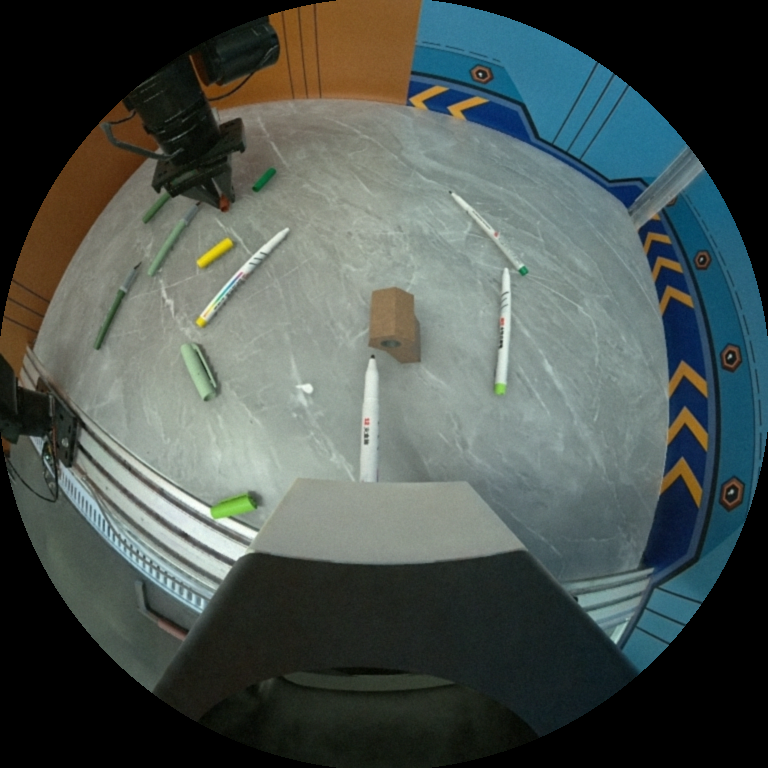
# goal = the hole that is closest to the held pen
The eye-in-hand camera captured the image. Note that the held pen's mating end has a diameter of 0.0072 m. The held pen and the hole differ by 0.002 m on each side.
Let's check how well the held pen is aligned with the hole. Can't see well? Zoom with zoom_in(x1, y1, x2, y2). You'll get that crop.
zoom_in(340, 310, 440, 410)
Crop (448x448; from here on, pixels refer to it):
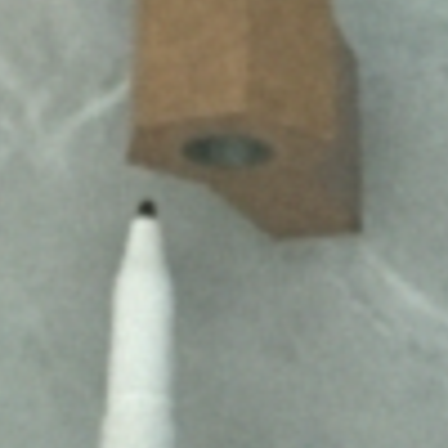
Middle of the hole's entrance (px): (226,151)
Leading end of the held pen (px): (147,199)
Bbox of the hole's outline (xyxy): [187, 137, 266, 165]
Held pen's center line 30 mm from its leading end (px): (139,400)
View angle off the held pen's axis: 61°
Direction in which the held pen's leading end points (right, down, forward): [0.02, -0.92, 0.38]
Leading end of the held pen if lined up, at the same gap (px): (226,194)
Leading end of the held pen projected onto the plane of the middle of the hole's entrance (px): (148,158)
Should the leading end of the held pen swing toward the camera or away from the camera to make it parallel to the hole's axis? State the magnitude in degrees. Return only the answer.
Toward, 11°
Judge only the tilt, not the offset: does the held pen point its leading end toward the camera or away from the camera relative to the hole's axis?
Away
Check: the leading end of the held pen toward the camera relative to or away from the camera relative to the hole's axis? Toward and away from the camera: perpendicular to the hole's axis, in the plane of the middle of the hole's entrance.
Away
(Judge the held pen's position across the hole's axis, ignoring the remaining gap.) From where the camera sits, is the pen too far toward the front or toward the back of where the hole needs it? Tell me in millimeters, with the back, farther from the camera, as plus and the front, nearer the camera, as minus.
+3 mm
